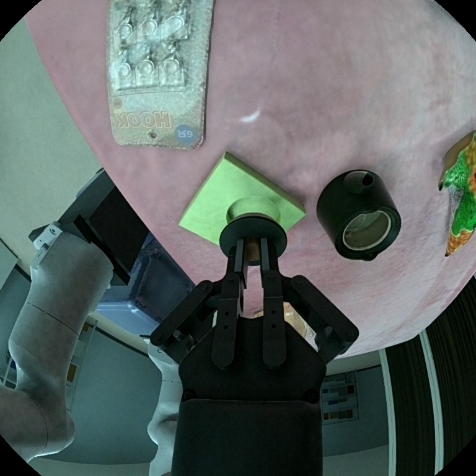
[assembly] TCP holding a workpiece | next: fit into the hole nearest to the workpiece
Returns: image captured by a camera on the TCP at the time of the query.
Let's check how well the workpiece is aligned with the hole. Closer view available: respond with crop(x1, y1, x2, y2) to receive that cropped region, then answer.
crop(190, 140, 340, 290)
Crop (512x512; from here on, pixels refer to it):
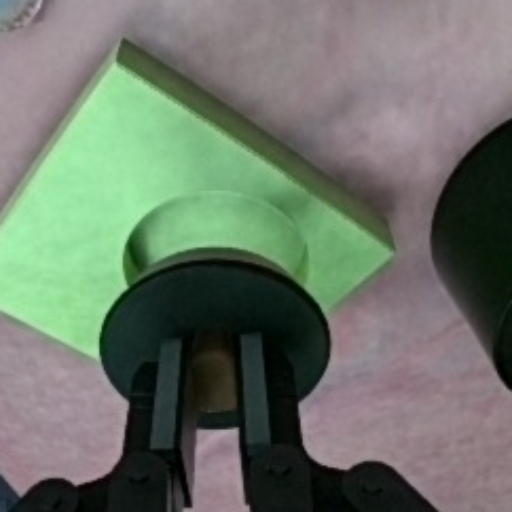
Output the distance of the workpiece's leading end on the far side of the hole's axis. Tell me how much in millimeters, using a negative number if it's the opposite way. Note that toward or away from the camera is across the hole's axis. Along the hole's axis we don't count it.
-16
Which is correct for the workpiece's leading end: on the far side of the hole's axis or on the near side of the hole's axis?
Near side
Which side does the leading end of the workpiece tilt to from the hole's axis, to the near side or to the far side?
Far side
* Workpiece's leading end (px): (214, 321)
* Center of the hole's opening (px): (215, 268)
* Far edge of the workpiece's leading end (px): (213, 385)
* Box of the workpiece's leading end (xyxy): [120, 245, 308, 385]
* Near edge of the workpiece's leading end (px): (215, 244)
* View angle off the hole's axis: 40 deg
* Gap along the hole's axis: 42 mm
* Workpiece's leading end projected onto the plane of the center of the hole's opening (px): (215, 228)
